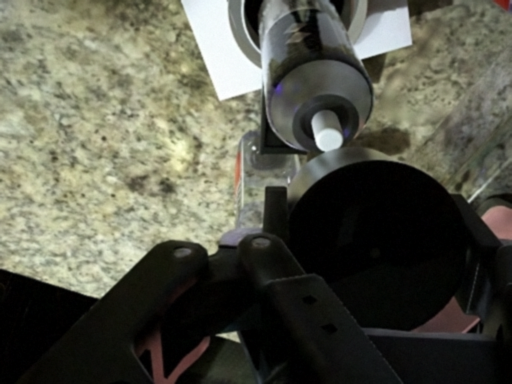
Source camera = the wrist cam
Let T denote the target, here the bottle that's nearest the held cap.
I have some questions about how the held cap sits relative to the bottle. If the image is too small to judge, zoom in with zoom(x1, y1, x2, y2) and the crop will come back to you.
zoom(212, 84, 512, 384)
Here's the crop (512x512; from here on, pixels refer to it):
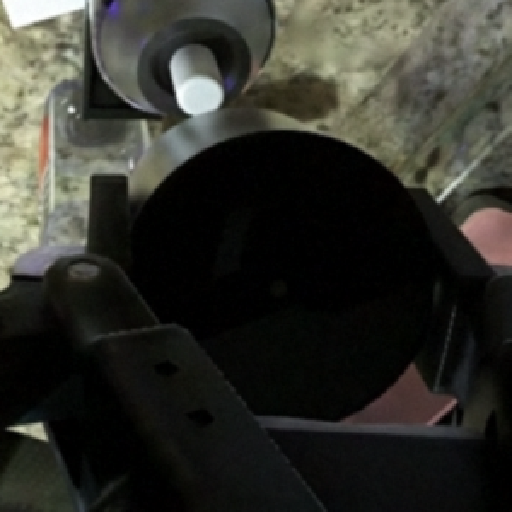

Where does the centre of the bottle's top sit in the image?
(201, 97)

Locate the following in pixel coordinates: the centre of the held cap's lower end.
(237, 226)

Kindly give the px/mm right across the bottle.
4.1

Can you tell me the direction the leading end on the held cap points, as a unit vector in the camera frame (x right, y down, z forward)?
[0.04, -0.17, 0.99]

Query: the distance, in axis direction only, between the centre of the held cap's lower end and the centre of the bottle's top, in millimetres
41

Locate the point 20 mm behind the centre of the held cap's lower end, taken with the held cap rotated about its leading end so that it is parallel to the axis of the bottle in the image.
(255, 291)

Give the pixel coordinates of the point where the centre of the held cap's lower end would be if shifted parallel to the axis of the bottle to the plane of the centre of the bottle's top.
(208, 123)

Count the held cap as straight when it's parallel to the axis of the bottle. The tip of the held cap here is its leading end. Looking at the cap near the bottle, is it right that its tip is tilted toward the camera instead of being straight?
No

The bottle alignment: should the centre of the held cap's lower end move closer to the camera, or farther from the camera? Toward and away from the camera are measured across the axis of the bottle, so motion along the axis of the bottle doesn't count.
closer

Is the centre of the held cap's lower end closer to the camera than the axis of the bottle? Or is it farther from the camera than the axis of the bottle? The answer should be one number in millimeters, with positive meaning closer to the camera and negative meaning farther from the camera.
-8

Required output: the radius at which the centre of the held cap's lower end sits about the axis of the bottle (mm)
8
